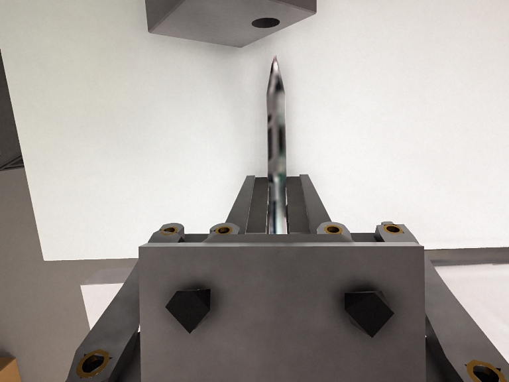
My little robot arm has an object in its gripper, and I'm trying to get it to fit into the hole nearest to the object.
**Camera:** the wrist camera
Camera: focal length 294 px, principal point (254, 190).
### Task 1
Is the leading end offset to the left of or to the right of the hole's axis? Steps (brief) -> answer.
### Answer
Leading end at (275, 55), hole at (265, 23)
Gap along the axis ≈ 9.1 mm
Pushed straight in, it lands at (274, 35)
Its miss has a component of 8.6 px to the right
Scale that way ≈ 2.16 px/mm
Offset = 8.6 / 2.16 = 4.0 mm
Answer: Right
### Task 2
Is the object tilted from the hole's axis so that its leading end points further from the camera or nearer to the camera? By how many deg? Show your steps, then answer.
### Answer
If it were straight, the object would be seen about 77° from end-on
It's seen about 76° from end-on
Its rear end leans 77 - 76 = 1° nearer to the camera, so its leading end points further from the camera
Answer: 1 deg further
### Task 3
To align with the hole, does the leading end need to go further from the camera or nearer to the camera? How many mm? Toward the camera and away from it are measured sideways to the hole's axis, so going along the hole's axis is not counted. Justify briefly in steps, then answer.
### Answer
Leading end at (275, 55), hole at (265, 23)
Gap along the axis ≈ 9.1 mm
Pushed straight in, it lands at (274, 35)
Its miss has a component of 12.5 px further from the camera
Scale that way ≈ 0.74 px/mm
Offset = 12.5 / 0.74 = 16.9 mm
Answer: 16.9 mm nearer
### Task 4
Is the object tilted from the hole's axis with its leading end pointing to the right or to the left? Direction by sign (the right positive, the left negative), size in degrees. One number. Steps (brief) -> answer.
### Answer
Leading end at (275, 55)
50 mm back along its center line: (276, 156)
If it were straight, that would be at (277, 155)
The difference has a component of 1.1 px to the left
At about 1.89 px/mm, that's 1.1 / 1.89 = 0.6 mm
Its rear end leans asin(0.6 / 50) = 1° that way, so its leading end points to the right
Answer: 1
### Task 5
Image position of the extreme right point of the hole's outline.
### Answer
(280, 22)
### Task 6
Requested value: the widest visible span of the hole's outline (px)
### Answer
29
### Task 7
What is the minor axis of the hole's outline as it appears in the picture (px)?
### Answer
10
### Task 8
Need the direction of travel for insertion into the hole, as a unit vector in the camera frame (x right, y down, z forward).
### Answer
[-0.04, -0.98, -0.19]
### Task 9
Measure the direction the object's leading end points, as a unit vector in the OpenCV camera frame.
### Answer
[-0.03, -0.98, -0.19]
